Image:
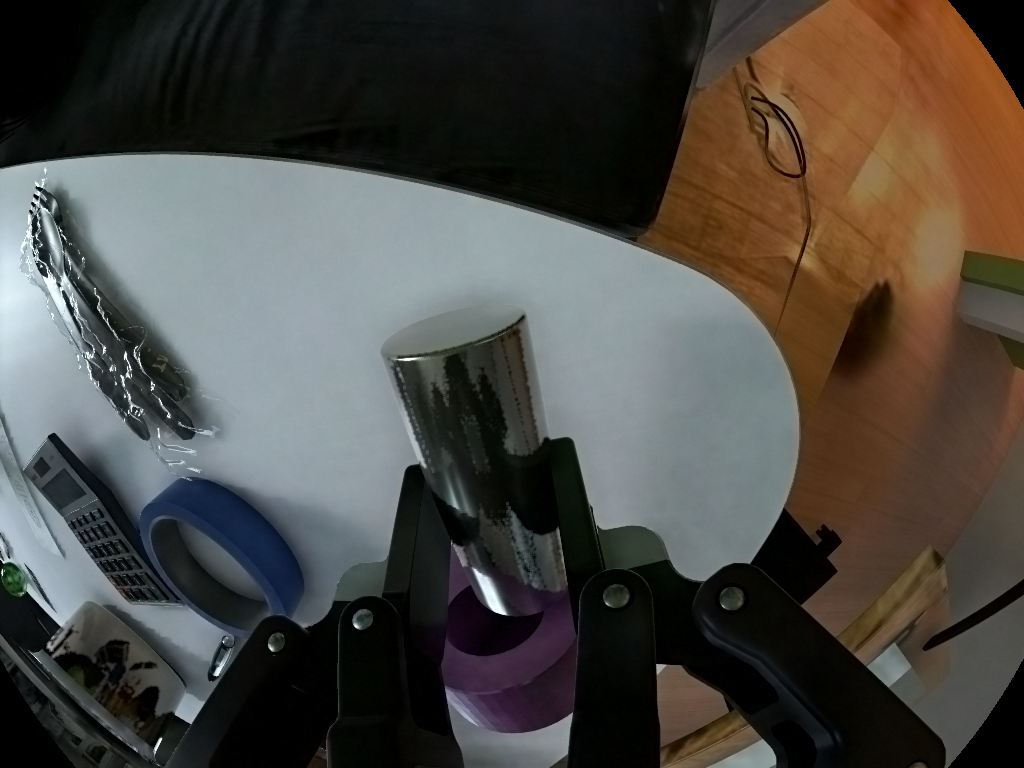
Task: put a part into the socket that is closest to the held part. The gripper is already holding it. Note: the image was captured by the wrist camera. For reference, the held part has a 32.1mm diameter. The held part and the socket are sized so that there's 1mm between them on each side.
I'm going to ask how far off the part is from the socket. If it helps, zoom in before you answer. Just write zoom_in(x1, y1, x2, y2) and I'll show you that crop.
zoom_in(190, 90, 760, 660)
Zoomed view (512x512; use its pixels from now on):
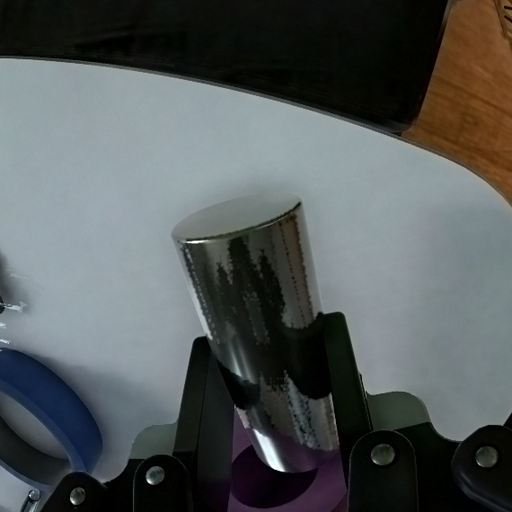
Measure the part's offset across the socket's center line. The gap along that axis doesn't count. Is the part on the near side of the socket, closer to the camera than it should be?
No
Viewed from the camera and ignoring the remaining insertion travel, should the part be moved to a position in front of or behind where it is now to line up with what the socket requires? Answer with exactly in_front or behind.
in_front
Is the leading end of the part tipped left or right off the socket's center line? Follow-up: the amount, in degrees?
Left, 3°
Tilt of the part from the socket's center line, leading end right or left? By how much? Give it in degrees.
Left, 3°
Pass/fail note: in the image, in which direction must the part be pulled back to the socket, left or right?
Left
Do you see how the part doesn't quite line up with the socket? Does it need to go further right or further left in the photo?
It needs to go further left.
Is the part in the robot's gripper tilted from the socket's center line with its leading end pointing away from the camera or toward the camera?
Away
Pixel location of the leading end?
(298, 436)
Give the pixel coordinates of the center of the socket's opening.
(271, 469)
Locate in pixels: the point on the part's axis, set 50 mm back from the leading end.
(265, 322)
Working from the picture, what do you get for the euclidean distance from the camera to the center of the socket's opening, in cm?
13.5 cm
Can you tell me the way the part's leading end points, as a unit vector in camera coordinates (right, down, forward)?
[0.20, 0.89, 0.41]
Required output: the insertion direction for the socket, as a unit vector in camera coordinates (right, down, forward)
[0.29, 0.91, 0.31]
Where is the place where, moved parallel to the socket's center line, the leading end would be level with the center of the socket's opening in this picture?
(304, 449)
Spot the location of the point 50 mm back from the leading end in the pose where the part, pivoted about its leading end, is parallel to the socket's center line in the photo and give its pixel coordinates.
(250, 317)
